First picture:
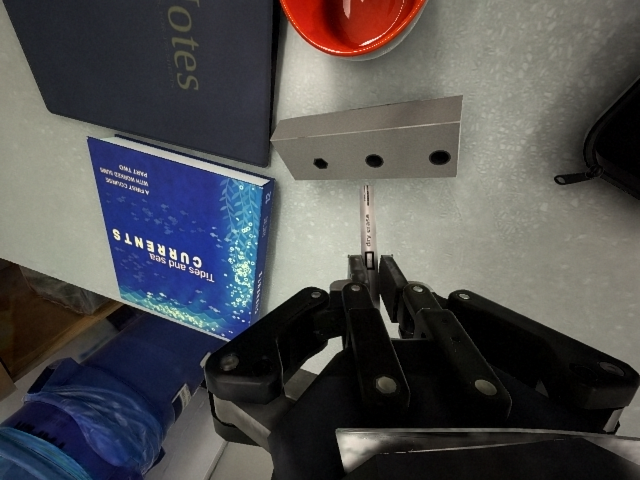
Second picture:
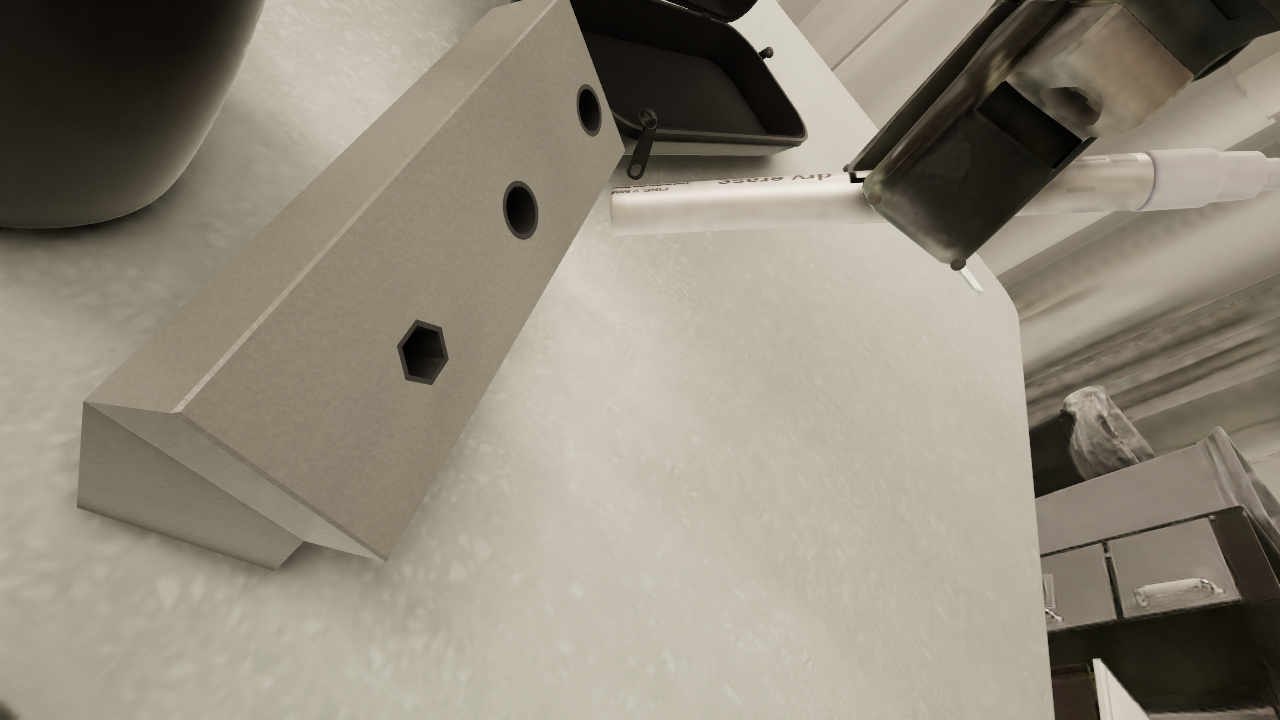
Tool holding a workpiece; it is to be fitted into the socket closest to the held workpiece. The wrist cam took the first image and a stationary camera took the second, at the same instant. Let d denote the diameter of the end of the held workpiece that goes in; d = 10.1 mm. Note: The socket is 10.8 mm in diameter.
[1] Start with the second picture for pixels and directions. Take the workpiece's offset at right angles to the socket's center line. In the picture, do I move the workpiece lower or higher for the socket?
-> Move it higher in the picture.
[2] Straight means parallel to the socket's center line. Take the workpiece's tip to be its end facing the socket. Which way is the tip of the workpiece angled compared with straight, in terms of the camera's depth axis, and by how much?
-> Toward the camera, 16°
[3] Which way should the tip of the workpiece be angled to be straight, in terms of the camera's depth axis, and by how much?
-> Away from the camera, 16°
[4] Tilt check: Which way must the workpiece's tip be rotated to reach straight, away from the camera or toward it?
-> The tip must be rotated 16° away from the camera.
